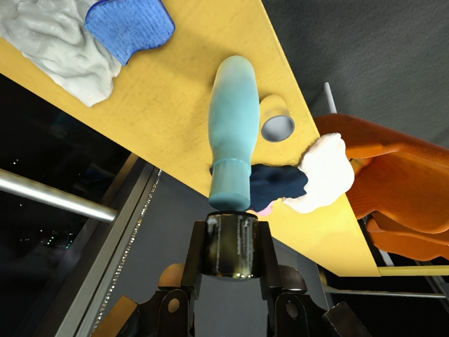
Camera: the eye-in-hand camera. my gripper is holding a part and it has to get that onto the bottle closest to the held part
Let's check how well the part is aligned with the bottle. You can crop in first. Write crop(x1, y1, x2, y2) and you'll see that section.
crop(150, 160, 290, 300)
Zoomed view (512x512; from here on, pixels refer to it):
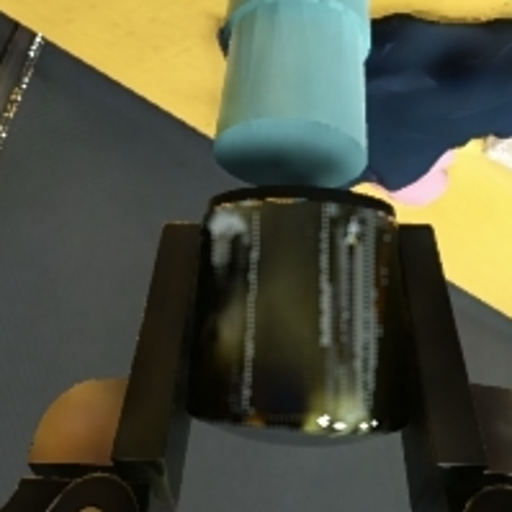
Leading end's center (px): [300, 209]
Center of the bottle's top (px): [288, 159]
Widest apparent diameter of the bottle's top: 156 px
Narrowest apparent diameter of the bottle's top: 73 px
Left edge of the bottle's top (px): [211, 155]
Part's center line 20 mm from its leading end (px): [296, 325]
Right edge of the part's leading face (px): [394, 214]
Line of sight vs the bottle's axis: 62.9°
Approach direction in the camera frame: [0.06, -0.76, 0.64]
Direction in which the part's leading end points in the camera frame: [0.06, -0.85, 0.52]
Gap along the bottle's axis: 10.6 mm
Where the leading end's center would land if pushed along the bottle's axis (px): [302, 159]
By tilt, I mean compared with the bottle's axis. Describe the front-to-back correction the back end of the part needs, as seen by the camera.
Leaning toward the camera
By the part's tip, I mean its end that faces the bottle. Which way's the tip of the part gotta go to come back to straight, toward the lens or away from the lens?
Away
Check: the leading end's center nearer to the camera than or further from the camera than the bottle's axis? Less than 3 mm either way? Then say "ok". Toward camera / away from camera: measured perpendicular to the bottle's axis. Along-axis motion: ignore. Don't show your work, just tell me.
ok
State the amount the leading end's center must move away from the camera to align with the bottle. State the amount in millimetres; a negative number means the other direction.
0.3
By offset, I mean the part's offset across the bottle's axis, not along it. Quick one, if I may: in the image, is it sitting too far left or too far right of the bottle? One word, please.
right
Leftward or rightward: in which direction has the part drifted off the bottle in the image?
Rightward
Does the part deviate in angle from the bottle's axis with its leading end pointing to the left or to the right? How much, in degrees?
0.3° left
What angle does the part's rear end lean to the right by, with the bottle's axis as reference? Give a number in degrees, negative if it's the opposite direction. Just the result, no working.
0.3
